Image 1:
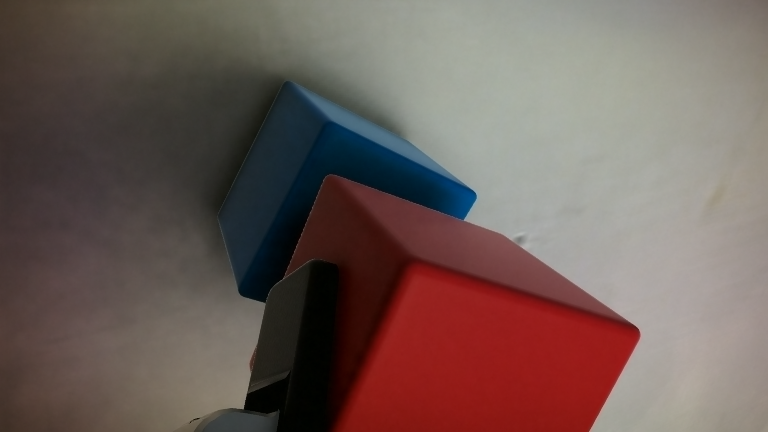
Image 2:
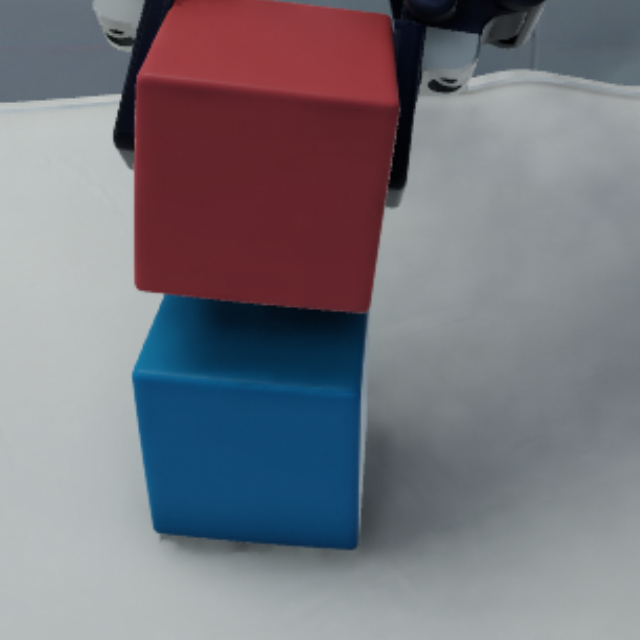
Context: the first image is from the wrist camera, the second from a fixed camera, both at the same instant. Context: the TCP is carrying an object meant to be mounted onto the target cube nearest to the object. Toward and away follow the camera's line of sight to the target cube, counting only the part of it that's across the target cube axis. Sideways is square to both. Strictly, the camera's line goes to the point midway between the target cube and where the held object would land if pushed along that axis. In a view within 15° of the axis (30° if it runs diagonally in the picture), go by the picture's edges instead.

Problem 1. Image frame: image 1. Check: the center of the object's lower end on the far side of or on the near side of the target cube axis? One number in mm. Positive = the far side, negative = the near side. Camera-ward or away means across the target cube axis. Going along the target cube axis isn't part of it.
3.3
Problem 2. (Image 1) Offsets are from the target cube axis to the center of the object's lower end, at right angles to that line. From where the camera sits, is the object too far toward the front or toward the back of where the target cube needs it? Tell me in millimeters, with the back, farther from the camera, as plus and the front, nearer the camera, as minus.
+3.3 mm
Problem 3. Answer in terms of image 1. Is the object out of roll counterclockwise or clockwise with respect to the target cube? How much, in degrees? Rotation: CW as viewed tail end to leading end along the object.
counterclockwise, 5 degrees
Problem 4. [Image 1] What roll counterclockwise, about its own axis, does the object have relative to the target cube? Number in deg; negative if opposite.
5
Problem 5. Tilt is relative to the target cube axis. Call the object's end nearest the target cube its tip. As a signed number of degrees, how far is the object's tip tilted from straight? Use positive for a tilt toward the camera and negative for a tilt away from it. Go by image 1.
-6°
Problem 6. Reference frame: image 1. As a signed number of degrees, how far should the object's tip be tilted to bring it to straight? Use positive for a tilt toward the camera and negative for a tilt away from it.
+6°
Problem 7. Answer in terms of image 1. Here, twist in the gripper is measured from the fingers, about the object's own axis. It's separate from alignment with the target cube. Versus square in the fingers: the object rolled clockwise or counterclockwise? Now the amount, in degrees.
counterclockwise, 5 degrees
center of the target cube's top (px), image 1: [365, 244]
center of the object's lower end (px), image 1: [380, 296]
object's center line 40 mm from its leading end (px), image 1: [451, 395]
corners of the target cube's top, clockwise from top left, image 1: [330, 121], [481, 196], [392, 342], [236, 297]
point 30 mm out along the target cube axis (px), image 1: [410, 306]
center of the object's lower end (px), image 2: [258, 242]
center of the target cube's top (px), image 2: [259, 319]
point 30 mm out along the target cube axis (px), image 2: [257, 203]
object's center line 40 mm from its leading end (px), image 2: [272, 82]
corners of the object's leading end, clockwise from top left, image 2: [167, 177], [364, 198], [369, 317], [133, 294]
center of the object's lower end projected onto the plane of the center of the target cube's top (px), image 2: [259, 306]
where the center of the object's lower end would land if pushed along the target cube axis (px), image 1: [357, 262]
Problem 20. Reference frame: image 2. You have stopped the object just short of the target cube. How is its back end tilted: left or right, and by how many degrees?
Right, 4°
